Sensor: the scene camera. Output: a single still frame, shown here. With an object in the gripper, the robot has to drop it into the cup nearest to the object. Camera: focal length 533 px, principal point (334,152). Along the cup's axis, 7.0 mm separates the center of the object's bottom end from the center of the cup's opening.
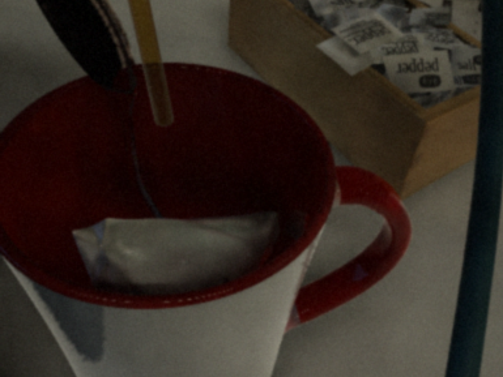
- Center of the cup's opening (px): (172,156)
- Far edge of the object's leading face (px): (164,117)
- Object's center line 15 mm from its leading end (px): (154,73)
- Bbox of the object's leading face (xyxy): [155, 117, 174, 127]
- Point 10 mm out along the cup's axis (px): (171,129)
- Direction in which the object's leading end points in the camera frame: [-0.02, 0.78, 0.62]
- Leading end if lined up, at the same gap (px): (171,137)
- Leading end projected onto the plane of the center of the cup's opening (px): (166,141)
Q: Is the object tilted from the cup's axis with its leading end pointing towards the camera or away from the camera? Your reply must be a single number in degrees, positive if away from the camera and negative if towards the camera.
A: -7.1
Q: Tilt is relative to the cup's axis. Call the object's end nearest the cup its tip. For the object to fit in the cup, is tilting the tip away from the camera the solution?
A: Yes
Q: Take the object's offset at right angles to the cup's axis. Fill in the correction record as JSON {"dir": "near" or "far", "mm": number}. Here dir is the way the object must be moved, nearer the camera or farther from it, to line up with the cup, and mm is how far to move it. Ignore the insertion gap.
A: {"dir": "near", "mm": 6}
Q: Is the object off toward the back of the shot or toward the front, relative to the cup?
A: Toward the back
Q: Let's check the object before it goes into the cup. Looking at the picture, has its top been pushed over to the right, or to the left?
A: Left
